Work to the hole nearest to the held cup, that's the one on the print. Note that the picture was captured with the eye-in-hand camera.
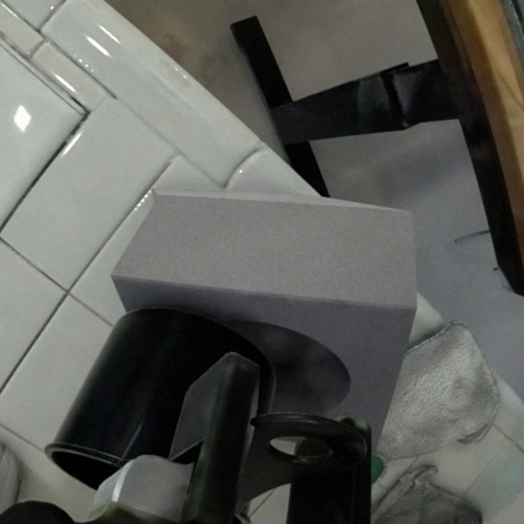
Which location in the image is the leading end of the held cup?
(193, 358)
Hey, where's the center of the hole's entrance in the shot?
(262, 376)
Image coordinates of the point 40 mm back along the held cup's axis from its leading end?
(161, 445)
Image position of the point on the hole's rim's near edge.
(283, 327)
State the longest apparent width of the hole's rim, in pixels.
175 px
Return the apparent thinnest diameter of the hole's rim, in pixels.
90 px
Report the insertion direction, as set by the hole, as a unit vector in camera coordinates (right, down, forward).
[0.18, -0.65, 0.74]
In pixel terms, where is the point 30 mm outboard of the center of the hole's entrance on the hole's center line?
(247, 439)
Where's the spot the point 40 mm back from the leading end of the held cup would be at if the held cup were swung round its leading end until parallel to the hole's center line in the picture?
(163, 444)
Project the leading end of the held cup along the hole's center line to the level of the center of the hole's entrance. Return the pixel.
(196, 351)
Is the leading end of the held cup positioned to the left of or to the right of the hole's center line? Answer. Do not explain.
Left
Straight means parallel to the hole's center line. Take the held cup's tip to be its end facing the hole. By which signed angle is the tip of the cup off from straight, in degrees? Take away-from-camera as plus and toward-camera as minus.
-2.1°
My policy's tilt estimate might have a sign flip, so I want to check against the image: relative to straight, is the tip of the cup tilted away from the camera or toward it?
The tip is tilted toward the camera.
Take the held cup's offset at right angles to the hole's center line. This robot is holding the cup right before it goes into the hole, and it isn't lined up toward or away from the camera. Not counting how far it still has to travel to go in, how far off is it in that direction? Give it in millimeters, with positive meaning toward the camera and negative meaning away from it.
+3 mm
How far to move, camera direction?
3 mm away from the camera.
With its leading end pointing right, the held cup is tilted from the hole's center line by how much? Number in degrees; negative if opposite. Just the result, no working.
0.7
